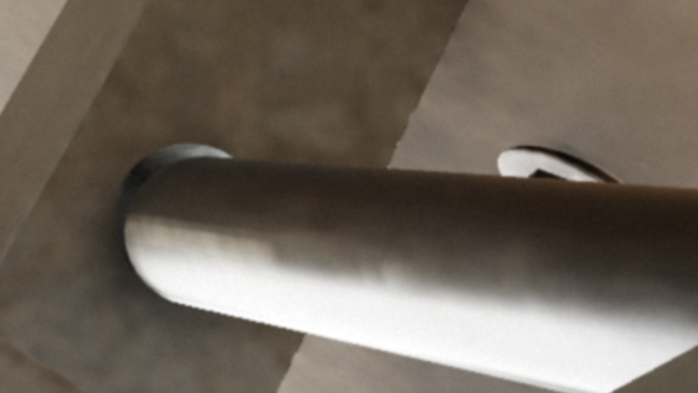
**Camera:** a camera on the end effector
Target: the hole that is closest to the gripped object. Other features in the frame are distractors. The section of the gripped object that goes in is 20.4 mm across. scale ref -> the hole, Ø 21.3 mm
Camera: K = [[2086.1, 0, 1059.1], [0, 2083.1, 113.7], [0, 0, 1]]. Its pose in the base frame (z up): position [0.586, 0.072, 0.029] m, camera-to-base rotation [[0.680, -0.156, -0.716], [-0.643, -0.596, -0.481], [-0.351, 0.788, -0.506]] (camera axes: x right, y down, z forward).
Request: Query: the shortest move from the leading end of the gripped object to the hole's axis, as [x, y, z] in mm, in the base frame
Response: [0.0, -0.2, -2.6]

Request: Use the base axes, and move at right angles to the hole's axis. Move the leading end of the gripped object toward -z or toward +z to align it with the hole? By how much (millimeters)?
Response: -z, 2.6 mm

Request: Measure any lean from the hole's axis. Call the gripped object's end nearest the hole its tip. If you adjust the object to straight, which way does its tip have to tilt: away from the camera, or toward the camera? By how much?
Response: Toward the camera, 7 degrees

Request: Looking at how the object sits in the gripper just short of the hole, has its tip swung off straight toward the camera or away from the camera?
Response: Its tip has swung 7° away from the camera.

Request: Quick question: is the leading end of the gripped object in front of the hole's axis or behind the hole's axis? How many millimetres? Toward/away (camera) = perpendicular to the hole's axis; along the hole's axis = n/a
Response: In front, 2.0 mm

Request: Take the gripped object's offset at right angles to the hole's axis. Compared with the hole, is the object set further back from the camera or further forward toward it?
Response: Further forward

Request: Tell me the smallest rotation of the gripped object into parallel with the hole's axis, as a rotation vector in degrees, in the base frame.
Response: [1, 9, -1]

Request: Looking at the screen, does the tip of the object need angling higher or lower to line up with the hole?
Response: Lower

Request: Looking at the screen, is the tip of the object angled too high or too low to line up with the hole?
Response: Too high
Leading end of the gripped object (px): [202, 230]
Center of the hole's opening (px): [192, 219]
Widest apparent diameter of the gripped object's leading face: 156 px
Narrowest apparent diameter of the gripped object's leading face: 148 px
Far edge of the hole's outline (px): [266, 206]
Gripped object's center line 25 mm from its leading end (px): [269, 240]
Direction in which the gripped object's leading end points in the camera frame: [-0.65, -0.01, 0.76]
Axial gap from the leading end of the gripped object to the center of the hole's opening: 6.6 mm
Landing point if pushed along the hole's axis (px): [180, 234]
